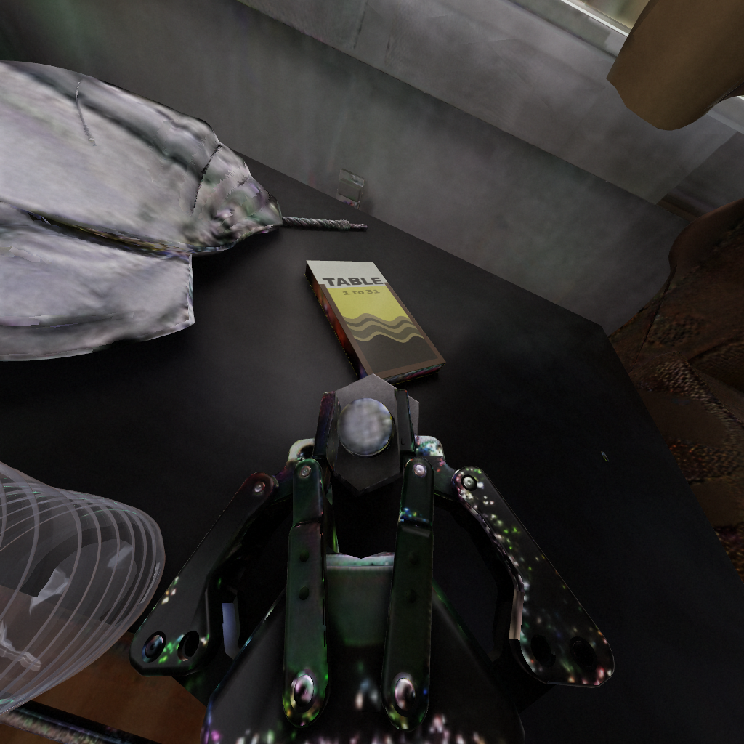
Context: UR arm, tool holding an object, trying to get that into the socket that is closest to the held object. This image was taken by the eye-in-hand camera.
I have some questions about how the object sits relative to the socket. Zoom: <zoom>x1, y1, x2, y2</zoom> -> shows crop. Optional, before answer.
<zoom>320, 370, 440, 490</zoom>
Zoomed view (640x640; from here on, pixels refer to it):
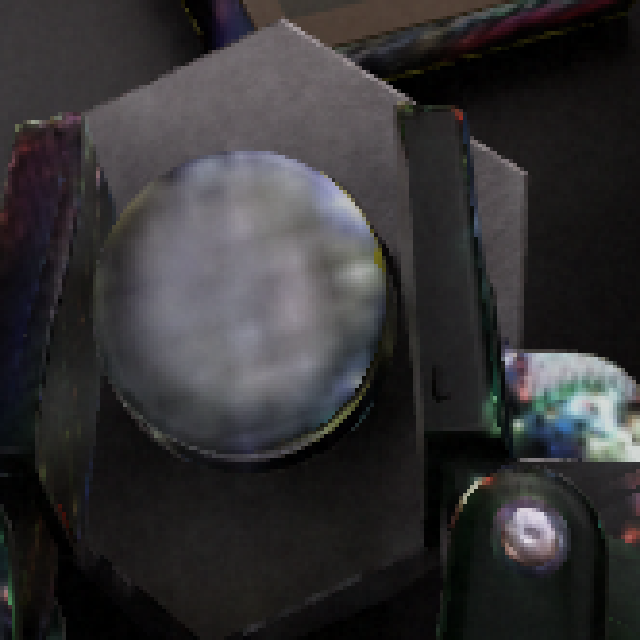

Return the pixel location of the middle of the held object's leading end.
(252,320)

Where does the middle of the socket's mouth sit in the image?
(247,307)

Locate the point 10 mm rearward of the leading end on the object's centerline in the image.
(243,307)

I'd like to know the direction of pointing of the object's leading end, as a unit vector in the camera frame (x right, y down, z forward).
[0.07, 0.35, 0.93]

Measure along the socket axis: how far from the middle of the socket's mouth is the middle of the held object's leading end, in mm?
Unclear from nearly end-on: roughly 0 to 9 mm. A side view would settle it.

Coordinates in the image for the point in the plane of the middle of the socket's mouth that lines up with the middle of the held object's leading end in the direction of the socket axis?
(256,324)

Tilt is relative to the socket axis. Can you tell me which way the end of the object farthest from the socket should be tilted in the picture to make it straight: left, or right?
Left

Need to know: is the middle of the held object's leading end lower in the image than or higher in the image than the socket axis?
lower

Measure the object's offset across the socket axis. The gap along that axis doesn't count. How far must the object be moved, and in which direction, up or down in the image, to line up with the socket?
1.9 mm up

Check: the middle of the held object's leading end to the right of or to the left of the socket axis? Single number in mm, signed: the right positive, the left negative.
1.1

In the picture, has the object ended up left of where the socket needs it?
No

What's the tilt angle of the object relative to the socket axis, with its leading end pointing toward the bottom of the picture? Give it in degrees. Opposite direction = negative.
-2
